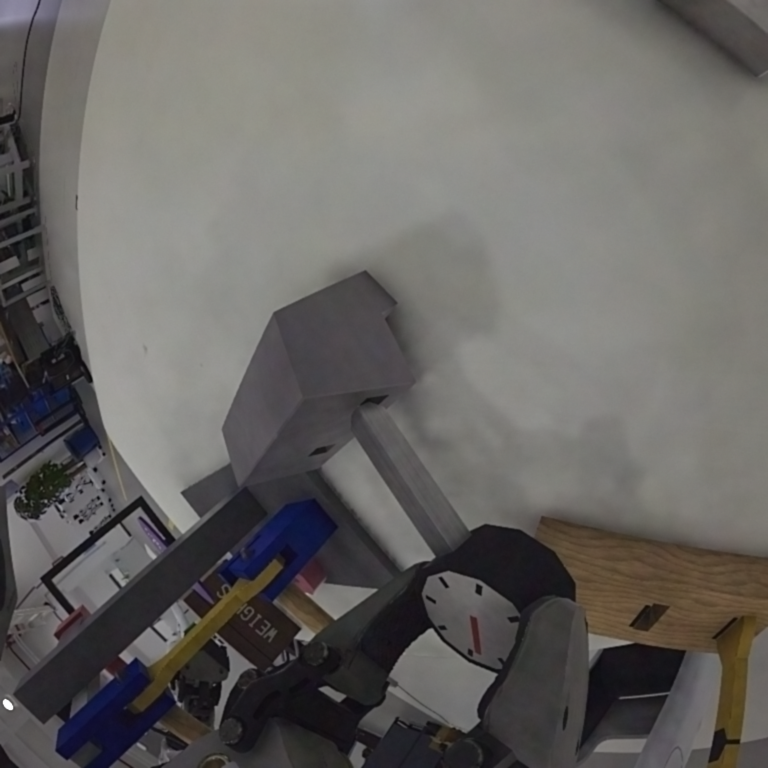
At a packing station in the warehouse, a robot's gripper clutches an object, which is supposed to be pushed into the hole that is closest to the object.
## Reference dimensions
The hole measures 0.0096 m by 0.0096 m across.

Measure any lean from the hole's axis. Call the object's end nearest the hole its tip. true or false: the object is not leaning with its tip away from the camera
true

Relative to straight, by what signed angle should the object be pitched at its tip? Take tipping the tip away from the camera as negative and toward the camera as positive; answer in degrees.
-2°

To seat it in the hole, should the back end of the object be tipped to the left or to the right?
left

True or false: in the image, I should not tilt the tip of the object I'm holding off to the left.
True

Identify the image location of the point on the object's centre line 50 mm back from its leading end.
(454, 546)

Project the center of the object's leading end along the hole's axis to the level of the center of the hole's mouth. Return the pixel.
(356, 399)

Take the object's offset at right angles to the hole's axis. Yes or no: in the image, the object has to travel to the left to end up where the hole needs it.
No

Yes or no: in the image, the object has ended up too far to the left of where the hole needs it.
Yes

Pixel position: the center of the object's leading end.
(360, 407)

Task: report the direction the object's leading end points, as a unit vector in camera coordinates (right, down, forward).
[-0.55, -0.79, 0.28]

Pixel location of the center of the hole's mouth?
(371, 403)

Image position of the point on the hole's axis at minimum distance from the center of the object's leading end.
(374, 411)

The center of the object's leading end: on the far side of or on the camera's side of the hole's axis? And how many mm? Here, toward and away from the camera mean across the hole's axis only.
camera's side, 10 mm

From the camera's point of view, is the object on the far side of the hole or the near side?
The near side
